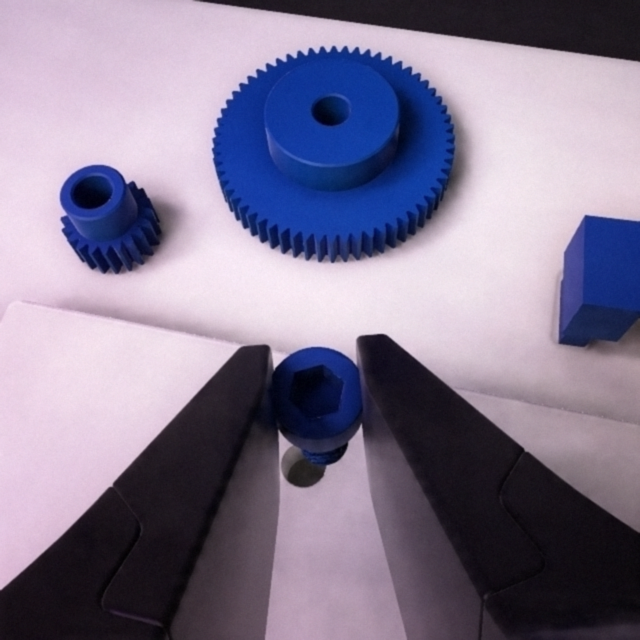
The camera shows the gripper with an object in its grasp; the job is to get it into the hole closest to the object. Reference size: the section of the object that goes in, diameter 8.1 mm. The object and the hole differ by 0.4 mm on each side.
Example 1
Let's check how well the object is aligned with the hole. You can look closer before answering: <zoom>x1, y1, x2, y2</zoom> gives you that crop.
<zoom>240, 360, 440, 560</zoom>
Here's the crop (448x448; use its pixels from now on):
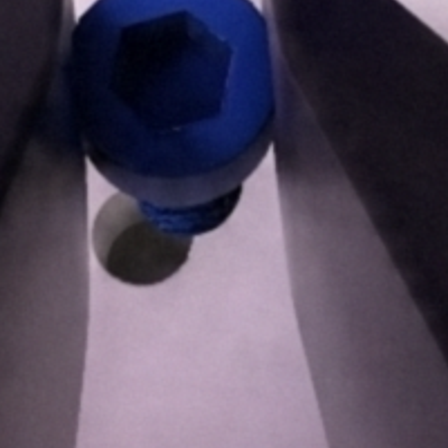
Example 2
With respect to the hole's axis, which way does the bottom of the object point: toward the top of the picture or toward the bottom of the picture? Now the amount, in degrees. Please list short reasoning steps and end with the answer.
Bottom at [187, 182]
20 mm back along its center line: [177, 109]
If it were straight, that would be at [176, 103]
The difference has a component of 5.8 px toward the bottom of the picture
At about 15.38 px/mm, that's 5.8 / 15.38 = 0.4 mm
Its tail end leans asin(0.4 / 20) = 1° that way, so its bottom points toward the top of the picture
So: Up, 1°
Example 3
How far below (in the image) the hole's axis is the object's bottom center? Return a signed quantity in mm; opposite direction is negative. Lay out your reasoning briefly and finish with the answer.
Bottom at [187, 182], hole at [142, 234]
Gap along the axis ≈ 26.7 mm
Pushed straight in, it lands at [198, 255]
Its miss has a component of 21.5 px toward the bottom of the picture
Scale that way ≈ 11.08 px/mm
Offset = 21.5 / 11.08 = 1.9 mm
So: 1.9
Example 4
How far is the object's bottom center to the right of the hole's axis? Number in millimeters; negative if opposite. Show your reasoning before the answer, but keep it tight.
Bottom at [187, 182], hole at [142, 234]
Gap along the axis ≈ 26.7 mm
Pushed straight in, it lands at [198, 255]
Its miss has a component of 55.9 px right
Scale that way ≈ 11.07 px/mm
Offset = 55.9 / 11.07 = 5.0 mm
So: 5.0
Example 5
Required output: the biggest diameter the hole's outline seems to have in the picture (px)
100 px
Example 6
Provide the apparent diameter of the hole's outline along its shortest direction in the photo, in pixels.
96 px
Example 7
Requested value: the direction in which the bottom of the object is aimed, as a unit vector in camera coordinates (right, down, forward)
[0.04, 0.39, 0.92]
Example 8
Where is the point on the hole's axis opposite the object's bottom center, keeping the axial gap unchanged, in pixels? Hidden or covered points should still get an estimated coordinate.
[120, 157]
